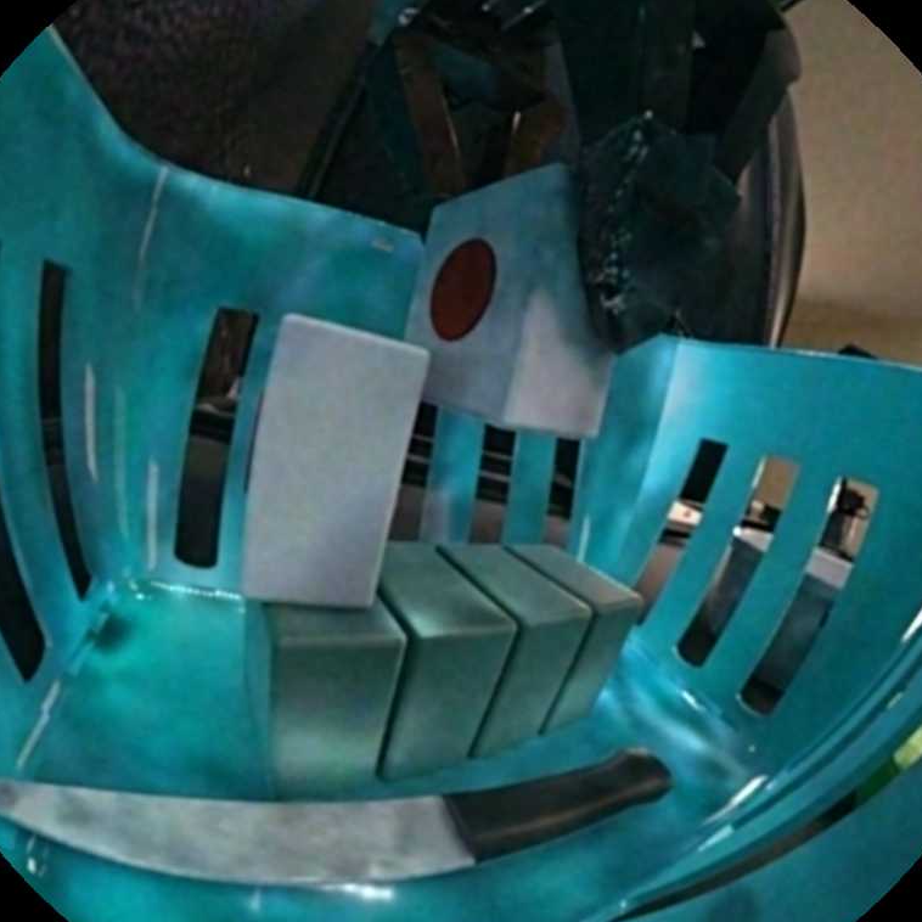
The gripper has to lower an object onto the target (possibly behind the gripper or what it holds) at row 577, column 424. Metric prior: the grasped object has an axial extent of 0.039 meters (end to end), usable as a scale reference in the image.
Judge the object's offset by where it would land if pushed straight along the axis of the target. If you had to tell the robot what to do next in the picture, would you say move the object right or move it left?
I'd say move it left.
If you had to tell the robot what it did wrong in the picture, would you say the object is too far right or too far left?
I'd say it's too far right.
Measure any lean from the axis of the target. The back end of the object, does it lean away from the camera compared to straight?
No
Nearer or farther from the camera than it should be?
farther
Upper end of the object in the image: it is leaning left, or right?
left
